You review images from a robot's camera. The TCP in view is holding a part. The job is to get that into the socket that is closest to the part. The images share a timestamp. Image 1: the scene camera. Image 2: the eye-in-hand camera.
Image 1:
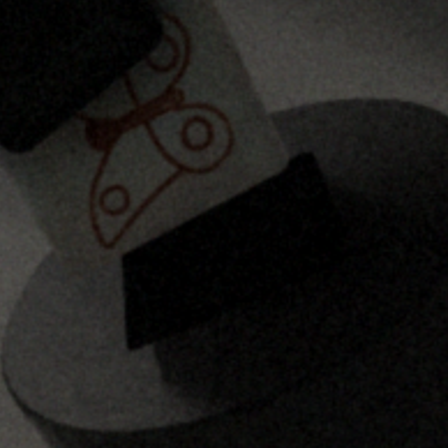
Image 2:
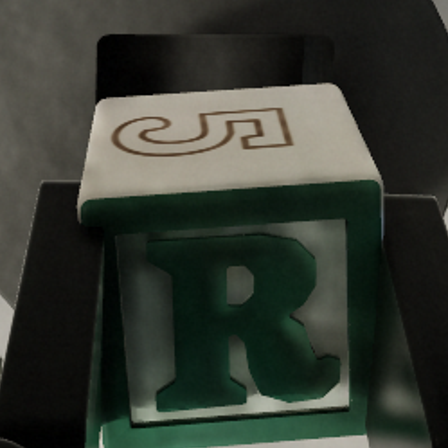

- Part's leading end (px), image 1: (169, 186)
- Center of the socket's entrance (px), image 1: (225, 244)
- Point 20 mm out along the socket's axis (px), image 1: (162, 119)
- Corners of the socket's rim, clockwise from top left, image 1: (120, 234), (312, 147), (355, 257), (126, 355)
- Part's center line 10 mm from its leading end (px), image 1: (132, 119)
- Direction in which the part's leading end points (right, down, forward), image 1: [0.44, 0.73, 0.52]
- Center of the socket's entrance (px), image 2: (213, 147)
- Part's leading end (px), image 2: (224, 200)
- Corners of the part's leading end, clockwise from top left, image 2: (93, 96), (339, 80), (345, 296), (114, 313)
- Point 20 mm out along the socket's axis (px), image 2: (234, 202)
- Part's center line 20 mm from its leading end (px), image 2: (231, 274)
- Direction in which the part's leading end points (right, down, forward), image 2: [-0.06, -0.31, 0.95]
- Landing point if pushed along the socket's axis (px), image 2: (212, 169)
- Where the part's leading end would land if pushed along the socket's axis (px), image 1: (204, 254)
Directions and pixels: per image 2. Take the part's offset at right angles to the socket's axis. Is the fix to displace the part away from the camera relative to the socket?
No
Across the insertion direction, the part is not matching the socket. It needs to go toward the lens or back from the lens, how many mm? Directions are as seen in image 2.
Toward the lens, 3.0 mm.
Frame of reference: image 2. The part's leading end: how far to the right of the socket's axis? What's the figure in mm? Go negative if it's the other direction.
-1.1
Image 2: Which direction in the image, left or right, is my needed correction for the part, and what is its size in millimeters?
Right, 1.1 mm
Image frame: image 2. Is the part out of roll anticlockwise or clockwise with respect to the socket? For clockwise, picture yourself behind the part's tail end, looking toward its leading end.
Anticlockwise
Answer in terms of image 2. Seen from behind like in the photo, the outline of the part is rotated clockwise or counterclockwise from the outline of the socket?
counterclockwise
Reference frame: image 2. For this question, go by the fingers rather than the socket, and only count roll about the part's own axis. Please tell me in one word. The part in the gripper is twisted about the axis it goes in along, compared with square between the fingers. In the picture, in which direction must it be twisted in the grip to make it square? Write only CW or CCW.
CW
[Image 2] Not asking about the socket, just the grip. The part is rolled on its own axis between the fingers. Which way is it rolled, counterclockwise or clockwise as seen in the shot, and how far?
Counterclockwise, 6°
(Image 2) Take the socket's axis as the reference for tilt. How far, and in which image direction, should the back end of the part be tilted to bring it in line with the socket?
6° to the right
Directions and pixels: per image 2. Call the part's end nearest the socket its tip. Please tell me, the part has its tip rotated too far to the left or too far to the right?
Too far to the right.
